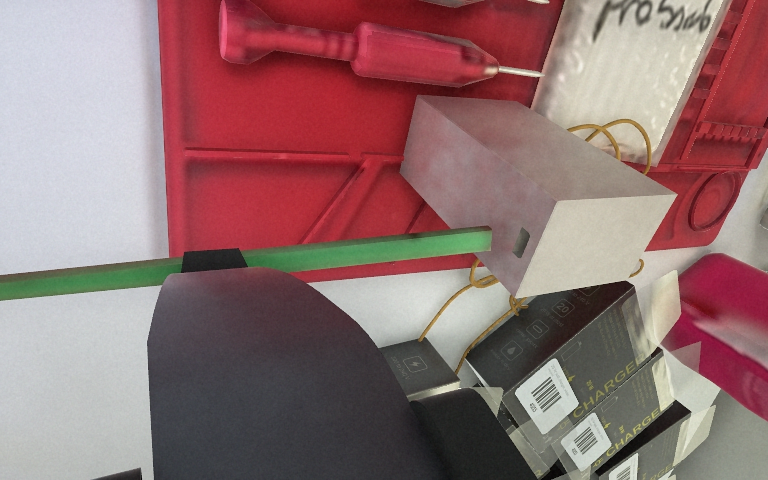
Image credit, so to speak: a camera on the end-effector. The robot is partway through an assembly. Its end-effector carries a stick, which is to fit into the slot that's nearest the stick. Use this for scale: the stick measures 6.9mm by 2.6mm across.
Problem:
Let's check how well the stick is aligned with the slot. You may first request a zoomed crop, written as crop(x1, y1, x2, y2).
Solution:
crop(390, 160, 550, 320)
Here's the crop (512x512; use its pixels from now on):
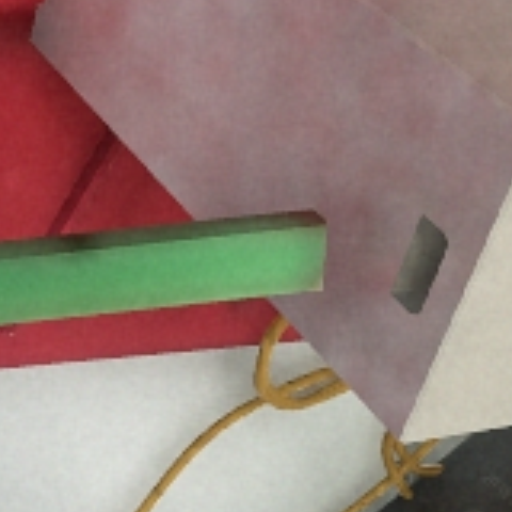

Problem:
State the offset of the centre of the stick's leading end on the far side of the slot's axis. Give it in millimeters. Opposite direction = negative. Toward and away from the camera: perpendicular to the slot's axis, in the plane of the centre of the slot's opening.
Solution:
5.4

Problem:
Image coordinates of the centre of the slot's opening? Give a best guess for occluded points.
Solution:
(419, 267)

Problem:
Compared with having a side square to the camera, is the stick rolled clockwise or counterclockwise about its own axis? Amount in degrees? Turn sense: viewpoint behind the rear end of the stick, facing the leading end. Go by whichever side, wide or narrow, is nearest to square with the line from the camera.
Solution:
33 degrees clockwise

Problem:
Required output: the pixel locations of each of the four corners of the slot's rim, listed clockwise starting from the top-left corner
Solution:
(422, 213), (451, 239), (417, 320), (389, 293)

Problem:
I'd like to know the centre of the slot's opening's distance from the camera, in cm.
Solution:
13.2 cm

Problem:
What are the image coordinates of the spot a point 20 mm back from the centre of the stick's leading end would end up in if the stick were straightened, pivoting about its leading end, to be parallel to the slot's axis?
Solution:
(125, 273)

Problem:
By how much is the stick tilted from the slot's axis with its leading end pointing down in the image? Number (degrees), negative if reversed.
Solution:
0

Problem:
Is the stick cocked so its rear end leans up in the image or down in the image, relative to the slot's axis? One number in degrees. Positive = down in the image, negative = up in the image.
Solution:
0

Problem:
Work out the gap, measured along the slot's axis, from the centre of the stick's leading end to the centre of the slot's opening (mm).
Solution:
5.3

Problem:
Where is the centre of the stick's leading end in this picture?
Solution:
(326, 254)

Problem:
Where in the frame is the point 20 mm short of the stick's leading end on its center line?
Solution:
(125, 274)

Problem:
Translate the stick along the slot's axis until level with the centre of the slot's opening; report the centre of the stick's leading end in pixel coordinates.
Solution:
(374, 249)
